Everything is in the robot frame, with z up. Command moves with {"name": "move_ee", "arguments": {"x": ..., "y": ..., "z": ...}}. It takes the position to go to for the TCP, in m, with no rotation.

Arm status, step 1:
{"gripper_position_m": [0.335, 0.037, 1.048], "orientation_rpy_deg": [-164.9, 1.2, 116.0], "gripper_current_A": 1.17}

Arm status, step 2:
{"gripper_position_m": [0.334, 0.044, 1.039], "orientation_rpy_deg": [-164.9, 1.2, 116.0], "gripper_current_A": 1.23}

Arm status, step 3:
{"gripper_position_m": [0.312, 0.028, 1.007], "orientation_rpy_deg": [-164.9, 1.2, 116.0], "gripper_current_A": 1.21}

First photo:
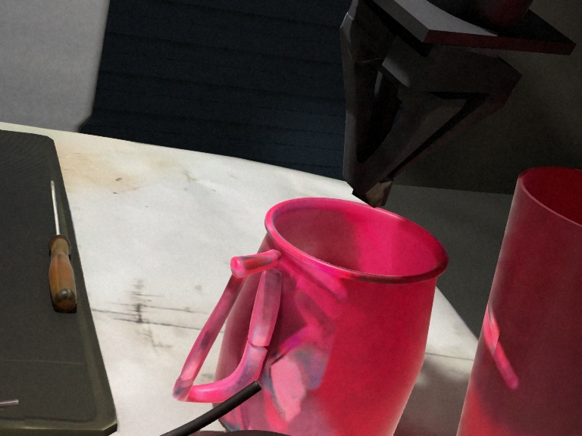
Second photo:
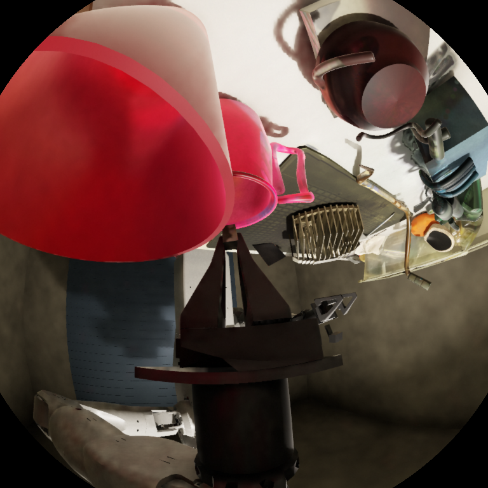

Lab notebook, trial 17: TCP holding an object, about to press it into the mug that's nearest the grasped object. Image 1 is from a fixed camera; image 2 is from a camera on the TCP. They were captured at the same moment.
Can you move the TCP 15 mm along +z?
{"name": "move_ee", "arguments": {"x": 0.312, "y": 0.028, "z": 1.022}}
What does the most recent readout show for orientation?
[-164.9, 1.2, 116.0]
